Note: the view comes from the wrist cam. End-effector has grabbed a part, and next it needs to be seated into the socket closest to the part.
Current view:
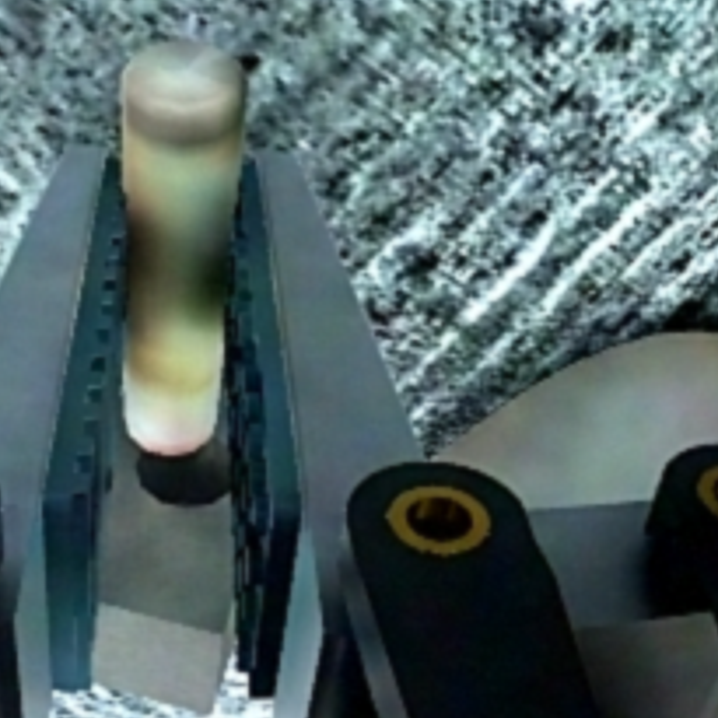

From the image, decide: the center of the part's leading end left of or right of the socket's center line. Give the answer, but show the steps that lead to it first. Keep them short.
Leading end at (170, 422), socket at (187, 468)
Gap along the axis ≈ 1.9 mm
Pushed straight in, it lands at (170, 431)
Its miss has a component of 19.3 px left
Scale that way ≈ 7.24 px/mm
Offset = 19.3 / 7.24 = 2.7 mm
Answer: Left

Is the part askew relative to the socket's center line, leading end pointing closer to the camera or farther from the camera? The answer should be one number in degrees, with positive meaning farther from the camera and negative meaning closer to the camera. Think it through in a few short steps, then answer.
If it were straight, the part would be seen about 42° from end-on
It's seen about 34° from end-on
Its back end leans 42 - 34 = 8° closer to the camera, so its leading end points farther from the camera
Answer: 8

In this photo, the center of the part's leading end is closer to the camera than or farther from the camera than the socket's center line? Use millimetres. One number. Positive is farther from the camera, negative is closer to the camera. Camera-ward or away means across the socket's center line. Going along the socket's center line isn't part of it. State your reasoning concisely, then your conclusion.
Leading end at (170, 422), socket at (187, 468)
Gap along the axis ≈ 1.9 mm
Pushed straight in, it lands at (170, 431)
Its miss has a component of 35.9 px farther from the camera
Scale that way ≈ 5.34 px/mm
Offset = 35.9 / 5.34 = 6.7 mm
Answer: 6.7
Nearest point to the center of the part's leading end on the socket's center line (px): (188, 459)
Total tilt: 8 degrees
